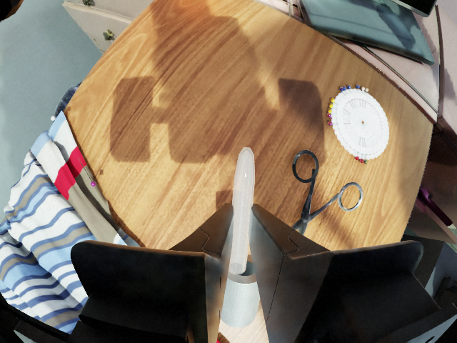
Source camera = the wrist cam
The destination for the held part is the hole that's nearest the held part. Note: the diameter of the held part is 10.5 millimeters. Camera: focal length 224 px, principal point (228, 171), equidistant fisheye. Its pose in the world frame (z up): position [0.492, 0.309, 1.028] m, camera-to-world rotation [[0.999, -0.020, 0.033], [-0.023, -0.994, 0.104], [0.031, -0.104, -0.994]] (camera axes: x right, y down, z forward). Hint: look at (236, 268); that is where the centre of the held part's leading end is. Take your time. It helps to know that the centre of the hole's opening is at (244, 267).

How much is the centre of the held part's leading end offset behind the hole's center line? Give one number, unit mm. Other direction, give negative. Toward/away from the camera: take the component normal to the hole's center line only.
-3.3
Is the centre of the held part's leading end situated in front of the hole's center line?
Yes
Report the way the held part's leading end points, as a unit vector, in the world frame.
[-0.06, -0.90, -0.43]
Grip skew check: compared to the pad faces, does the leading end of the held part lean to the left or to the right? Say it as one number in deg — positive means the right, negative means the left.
-1
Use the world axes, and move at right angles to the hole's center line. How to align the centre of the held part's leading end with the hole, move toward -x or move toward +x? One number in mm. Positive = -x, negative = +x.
-4.9
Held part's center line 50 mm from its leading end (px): (243, 186)
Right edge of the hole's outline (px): (255, 269)
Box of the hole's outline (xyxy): [232, 260, 255, 276]
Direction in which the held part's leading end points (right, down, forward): [-0.05, 0.94, 0.34]
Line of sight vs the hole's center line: 47°
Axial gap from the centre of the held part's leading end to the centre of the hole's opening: 2.3 mm
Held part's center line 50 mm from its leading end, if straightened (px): (244, 186)
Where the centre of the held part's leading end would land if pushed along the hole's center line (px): (235, 270)
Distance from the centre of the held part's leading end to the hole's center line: 5.5 mm
